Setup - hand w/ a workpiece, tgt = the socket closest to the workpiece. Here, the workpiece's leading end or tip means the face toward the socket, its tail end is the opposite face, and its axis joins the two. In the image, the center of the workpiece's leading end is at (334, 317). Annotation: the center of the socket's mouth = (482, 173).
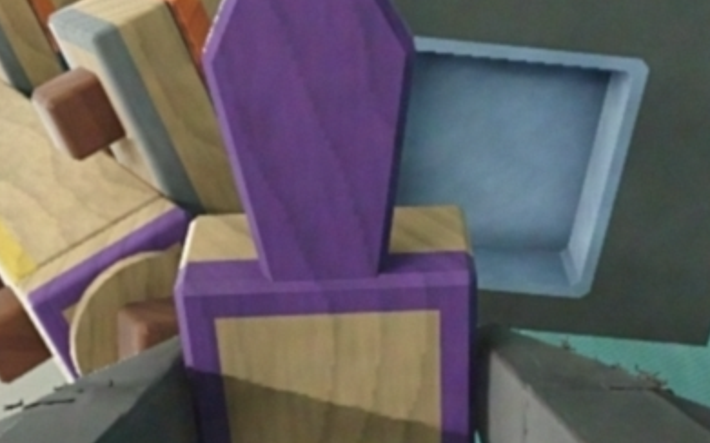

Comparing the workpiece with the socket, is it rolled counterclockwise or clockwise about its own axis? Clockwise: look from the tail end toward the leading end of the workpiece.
Counterclockwise

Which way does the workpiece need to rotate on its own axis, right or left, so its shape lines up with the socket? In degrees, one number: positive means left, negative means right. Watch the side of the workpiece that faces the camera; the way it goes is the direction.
-9

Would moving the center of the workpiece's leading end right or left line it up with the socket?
Right

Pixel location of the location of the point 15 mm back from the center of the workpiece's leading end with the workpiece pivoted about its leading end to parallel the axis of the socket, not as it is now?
(333, 397)

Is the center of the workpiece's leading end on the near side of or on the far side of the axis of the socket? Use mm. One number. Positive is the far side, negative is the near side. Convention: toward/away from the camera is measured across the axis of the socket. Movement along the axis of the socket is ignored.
4.6

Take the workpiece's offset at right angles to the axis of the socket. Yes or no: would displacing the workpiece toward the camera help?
Yes

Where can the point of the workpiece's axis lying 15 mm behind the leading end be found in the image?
(333, 397)

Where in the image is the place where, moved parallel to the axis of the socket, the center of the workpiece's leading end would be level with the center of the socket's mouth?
(336, 218)
